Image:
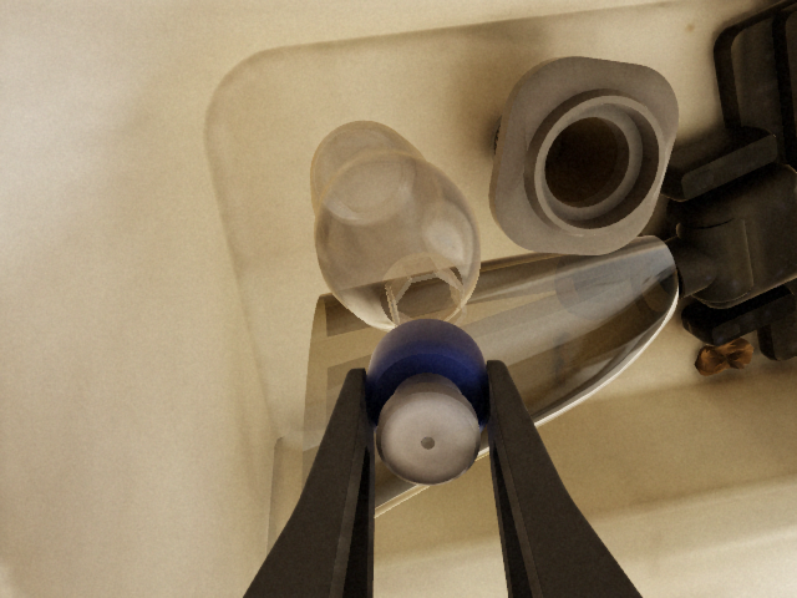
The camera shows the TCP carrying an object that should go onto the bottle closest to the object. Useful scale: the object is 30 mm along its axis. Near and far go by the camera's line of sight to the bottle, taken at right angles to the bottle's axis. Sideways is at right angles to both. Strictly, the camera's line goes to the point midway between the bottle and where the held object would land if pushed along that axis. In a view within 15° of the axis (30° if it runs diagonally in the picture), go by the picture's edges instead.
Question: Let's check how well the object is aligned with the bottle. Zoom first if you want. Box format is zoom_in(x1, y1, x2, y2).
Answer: zoom_in(240, 170, 610, 540)
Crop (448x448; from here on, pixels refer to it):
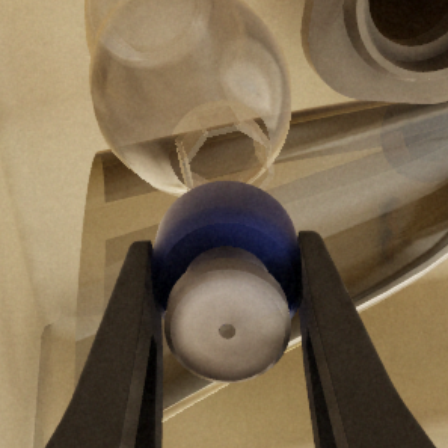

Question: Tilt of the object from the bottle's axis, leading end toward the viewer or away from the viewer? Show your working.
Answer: Leading end at (226, 248)
30 mm back along its center line: (227, 331)
If it were straight, that would be at (266, 354)
The difference has a component of 32.6 px toward the viewer
At about 5.45 px/mm, that's 32.6 / 5.45 = 6.0 mm
Its rear end leans asin(6.0 / 30) = 12° that way, so its leading end points away from the viewer
Answer: away

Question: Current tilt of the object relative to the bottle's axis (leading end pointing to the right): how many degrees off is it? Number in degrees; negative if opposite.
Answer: 7
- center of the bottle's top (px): (229, 168)
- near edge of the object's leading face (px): (200, 185)
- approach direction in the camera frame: [-0.15, -0.39, 0.91]
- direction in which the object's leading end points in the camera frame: [0.04, -0.27, 0.96]
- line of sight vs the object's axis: 23 degrees
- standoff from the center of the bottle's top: 26.1 mm
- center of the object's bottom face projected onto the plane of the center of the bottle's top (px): (202, 187)
